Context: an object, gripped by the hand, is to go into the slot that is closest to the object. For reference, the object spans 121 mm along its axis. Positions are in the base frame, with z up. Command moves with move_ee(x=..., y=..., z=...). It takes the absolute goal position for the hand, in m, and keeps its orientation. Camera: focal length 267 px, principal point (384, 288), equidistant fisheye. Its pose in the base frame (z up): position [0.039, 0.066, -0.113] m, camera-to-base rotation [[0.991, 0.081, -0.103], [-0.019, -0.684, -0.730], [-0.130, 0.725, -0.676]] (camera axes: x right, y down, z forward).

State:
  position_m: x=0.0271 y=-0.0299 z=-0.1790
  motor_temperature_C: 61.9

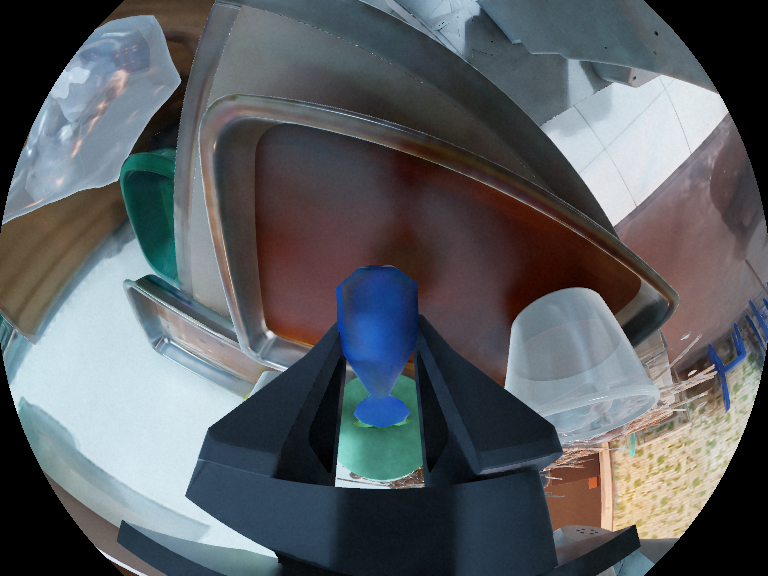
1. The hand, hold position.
move_ee(x=0.0271, y=-0.0299, z=-0.1790)
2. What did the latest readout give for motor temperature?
61.9 C
